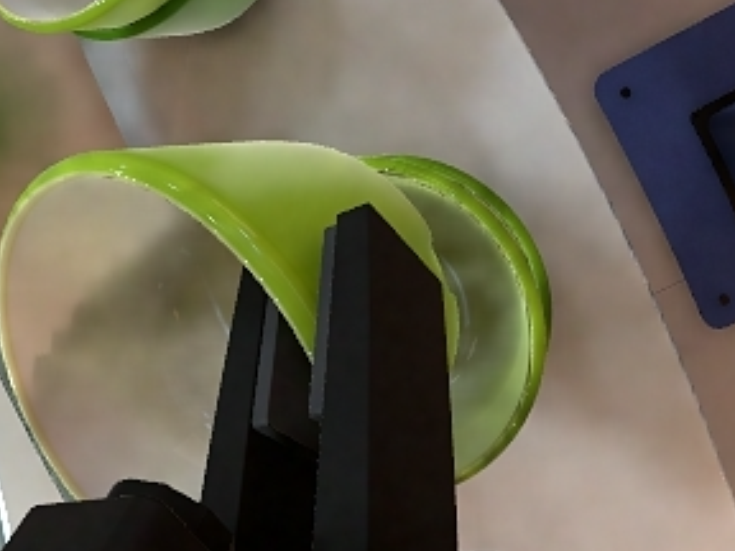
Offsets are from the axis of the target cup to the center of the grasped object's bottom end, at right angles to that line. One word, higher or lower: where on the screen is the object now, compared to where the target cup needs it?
higher

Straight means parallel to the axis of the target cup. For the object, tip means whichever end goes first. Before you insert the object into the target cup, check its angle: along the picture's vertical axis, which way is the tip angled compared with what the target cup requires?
Up

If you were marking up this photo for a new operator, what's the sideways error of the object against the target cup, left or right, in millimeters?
Left, 10.1 mm

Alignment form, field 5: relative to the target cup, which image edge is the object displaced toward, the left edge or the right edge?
Left edge

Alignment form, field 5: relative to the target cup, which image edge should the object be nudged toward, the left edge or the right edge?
Right edge

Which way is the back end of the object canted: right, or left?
It's canted left.
